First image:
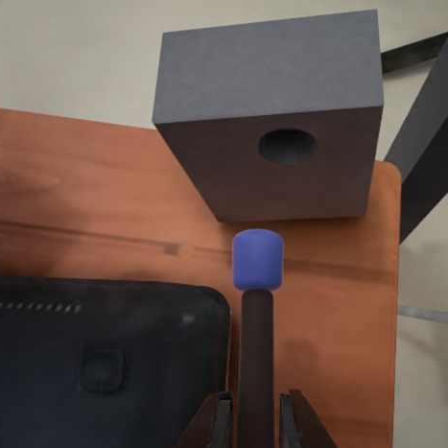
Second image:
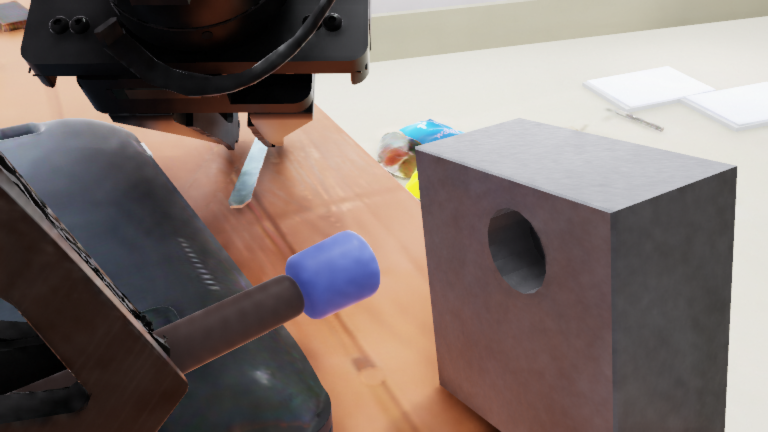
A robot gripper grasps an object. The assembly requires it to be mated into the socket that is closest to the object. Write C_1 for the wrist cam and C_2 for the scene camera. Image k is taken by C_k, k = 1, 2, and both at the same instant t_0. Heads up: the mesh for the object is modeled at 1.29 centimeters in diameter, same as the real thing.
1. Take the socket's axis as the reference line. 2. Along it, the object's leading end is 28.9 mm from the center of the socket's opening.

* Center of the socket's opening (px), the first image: x=287, y=147
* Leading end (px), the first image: x=258, y=233
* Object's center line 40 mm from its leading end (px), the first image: x=256, y=395
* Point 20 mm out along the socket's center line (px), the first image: x=287, y=210
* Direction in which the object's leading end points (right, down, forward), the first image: [0.00, -0.98, 0.18]
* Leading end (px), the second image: x=367, y=258
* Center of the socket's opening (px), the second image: x=515, y=251
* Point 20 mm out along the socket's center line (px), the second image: x=430, y=282
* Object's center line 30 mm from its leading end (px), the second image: x=216, y=330
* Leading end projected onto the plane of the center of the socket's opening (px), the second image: x=492, y=215
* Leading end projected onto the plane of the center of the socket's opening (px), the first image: x=261, y=137

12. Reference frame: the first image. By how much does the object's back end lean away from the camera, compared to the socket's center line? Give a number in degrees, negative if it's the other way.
7

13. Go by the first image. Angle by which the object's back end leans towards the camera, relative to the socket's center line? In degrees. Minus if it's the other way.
-7

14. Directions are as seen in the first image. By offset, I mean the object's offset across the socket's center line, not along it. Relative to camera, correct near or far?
Far

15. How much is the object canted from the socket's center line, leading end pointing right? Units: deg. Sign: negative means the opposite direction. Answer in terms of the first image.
-1
